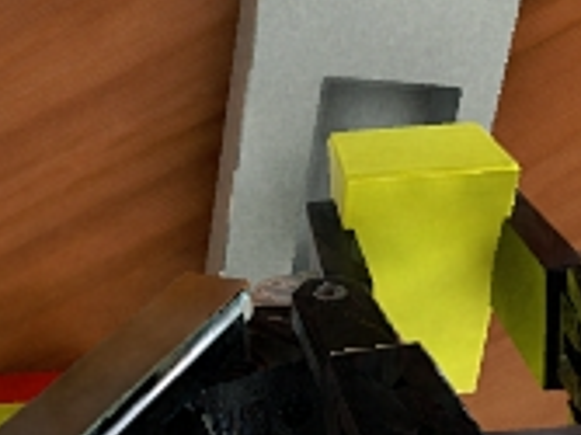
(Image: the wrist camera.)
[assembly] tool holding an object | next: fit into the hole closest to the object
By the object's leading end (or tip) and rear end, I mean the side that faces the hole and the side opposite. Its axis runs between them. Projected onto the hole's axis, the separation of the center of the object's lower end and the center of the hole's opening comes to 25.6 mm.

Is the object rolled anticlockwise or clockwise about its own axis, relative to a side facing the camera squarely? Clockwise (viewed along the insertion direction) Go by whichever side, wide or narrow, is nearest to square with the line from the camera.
clockwise
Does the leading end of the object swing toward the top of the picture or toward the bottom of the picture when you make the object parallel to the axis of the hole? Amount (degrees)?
up, 1.8 degrees
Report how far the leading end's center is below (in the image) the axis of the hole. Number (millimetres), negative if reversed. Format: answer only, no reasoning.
+0.4
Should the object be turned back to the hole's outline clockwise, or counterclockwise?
clockwise
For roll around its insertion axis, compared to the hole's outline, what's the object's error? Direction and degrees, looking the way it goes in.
Counterclockwise 11.5°
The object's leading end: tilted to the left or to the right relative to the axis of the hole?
right
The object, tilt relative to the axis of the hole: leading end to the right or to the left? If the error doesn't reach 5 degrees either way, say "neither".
right
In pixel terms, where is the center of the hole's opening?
[370, 210]
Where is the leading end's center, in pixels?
[405, 263]
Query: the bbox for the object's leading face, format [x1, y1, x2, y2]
[327, 120, 477, 394]
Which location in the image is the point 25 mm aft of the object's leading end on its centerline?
[433, 326]
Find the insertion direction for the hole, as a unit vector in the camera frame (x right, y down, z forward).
[-0.14, -0.29, 0.95]
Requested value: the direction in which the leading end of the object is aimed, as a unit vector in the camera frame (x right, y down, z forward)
[0.00, -0.26, 0.96]
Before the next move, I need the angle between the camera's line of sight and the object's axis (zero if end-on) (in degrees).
28.1 degrees
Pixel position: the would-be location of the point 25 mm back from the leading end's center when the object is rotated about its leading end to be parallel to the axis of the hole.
[452, 329]
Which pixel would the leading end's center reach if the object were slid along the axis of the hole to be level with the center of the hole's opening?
[368, 212]
